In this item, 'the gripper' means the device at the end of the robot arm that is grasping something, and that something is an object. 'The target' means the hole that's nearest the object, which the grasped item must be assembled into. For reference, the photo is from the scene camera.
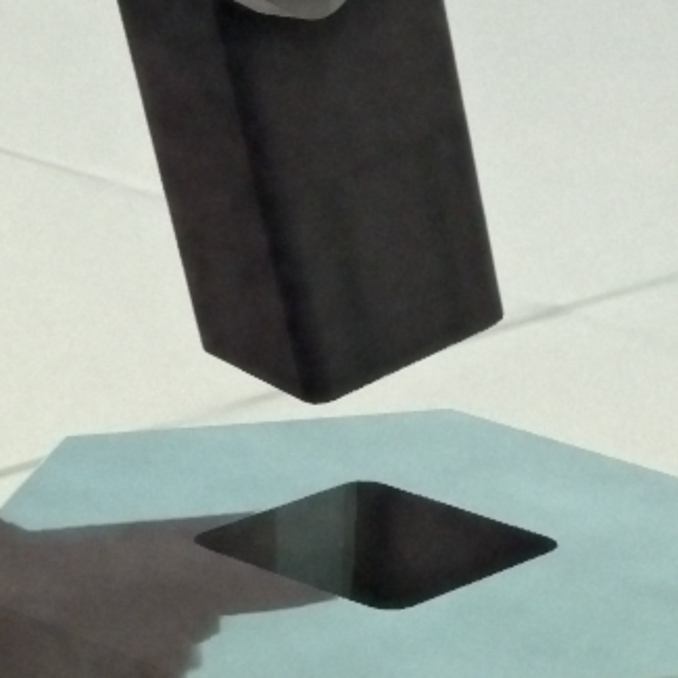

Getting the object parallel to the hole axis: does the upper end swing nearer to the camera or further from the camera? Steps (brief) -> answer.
If it were straight, the object would be seen about 73° from end-on
It's seen about 66° from end-on
Its upper end leans 73 - 66 = 7° nearer to the camera, so its leading end points further from the camera
Answer: further

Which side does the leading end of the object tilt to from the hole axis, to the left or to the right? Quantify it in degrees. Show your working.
Leading end at (352, 333)
20 mm back along its center line: (306, 126)
If it were straight, that would be at (360, 113)
The difference has a component of 53.1 px to the left
At about 11.48 px/mm, that's 53.1 / 11.48 = 4.6 mm
Its upper end leans asin(4.6 / 20) = 13° that way, so its leading end points to the right
Answer: 13° right

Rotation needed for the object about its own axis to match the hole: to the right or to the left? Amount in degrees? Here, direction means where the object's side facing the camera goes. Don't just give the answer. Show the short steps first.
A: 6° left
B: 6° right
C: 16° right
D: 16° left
Across its leading end, its midline runs from (253, 379) to (447, 290)
Matched to the hole, that would run from (274, 386) to (425, 284)
So it's rolled about 16° to the left
Answer: C

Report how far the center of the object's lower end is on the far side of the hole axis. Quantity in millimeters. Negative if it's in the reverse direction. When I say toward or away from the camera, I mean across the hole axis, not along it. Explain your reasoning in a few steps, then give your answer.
Leading end at (352, 333), hole at (376, 541)
Gap along the axis ≈ 21.2 mm
Pushed straight in, it lands at (343, 553)
Its miss has a component of 13.3 px nearer to the camera
Scale that way ≈ 3.79 px/mm
Offset = 13.3 / 3.79 = 3.5 mm
Answer: -3.5

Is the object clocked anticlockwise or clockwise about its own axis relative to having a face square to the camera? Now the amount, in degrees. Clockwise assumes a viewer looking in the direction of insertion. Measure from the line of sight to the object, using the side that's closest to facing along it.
28° anticlockwise

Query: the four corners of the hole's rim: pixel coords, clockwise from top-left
(181, 539), (363, 476), (569, 544), (391, 615)

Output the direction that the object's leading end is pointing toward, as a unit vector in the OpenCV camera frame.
[0.20, 0.84, 0.51]
